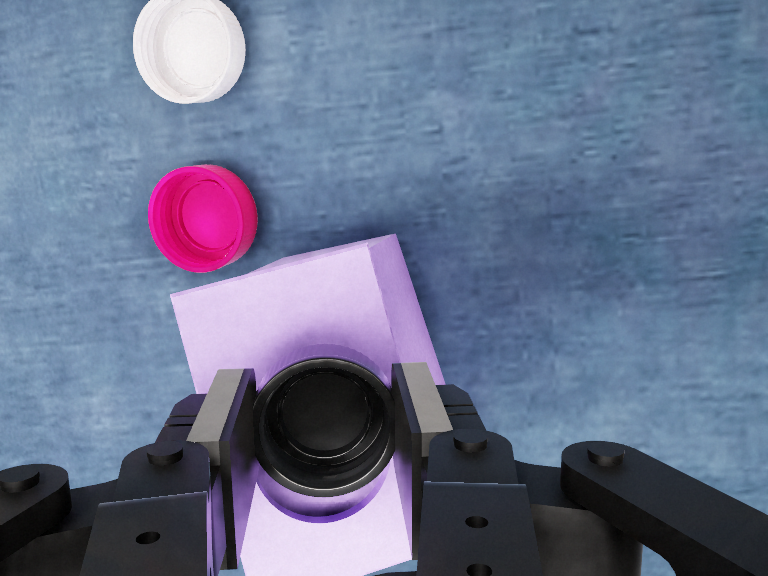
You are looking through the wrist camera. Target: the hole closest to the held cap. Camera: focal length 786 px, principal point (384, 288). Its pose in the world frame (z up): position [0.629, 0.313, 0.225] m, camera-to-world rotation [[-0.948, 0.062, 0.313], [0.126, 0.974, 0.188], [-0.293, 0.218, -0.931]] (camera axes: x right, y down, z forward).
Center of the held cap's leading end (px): (325, 408)
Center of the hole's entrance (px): (321, 451)
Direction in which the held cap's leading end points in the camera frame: [-0.07, -0.23, 0.97]
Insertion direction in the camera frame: [-0.14, 0.06, 0.99]
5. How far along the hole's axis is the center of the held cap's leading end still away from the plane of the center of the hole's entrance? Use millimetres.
Can't tell exactly from nearly end-on: probably 0 to 13 mm. A look from the side would settle it.
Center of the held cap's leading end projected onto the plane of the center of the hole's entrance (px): (323, 406)
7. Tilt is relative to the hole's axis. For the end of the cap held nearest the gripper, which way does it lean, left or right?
left
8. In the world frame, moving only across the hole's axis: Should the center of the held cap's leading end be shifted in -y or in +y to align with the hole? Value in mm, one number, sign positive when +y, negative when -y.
9.1
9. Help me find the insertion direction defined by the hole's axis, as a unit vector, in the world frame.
[0.44, 0.23, -0.87]
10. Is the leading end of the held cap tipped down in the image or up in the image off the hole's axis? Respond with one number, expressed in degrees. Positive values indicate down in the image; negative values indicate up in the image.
-17
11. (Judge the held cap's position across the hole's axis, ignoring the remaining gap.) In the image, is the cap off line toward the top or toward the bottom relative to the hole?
Toward the top
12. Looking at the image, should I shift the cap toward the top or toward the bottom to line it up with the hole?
Shift it toward the bottom of the image.
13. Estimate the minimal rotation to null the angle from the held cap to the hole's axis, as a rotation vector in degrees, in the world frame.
[15, -6, 6]
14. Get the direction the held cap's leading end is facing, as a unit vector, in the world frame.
[0.36, -0.05, -0.93]
